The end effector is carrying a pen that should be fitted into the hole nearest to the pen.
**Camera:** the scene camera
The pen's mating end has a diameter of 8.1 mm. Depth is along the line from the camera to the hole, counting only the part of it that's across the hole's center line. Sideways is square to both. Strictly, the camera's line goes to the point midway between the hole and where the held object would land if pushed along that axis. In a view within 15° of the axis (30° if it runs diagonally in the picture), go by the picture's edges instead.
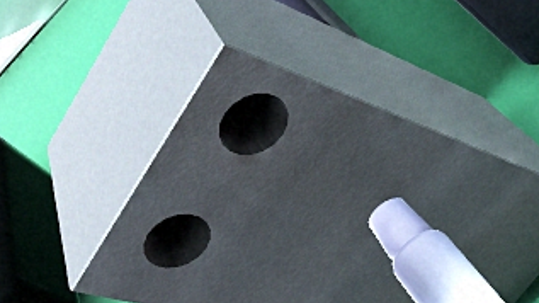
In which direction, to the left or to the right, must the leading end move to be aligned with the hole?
left
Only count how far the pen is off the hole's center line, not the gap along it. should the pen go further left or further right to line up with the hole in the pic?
further left
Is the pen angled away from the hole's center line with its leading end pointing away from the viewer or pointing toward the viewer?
toward
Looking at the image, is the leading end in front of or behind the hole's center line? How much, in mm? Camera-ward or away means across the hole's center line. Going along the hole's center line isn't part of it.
0 mm
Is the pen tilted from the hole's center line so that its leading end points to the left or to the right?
left
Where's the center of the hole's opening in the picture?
[254, 124]
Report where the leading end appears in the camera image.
[386, 213]
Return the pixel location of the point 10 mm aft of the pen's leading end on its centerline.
[436, 275]
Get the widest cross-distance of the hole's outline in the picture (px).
75 px
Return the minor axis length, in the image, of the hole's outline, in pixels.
56 px
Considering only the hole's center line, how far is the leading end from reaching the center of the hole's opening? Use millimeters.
30 mm
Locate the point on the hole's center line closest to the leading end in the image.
[332, 252]
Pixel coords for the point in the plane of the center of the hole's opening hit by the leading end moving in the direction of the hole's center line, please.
[296, 93]
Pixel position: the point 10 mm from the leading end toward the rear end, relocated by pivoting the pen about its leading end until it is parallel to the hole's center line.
[429, 270]
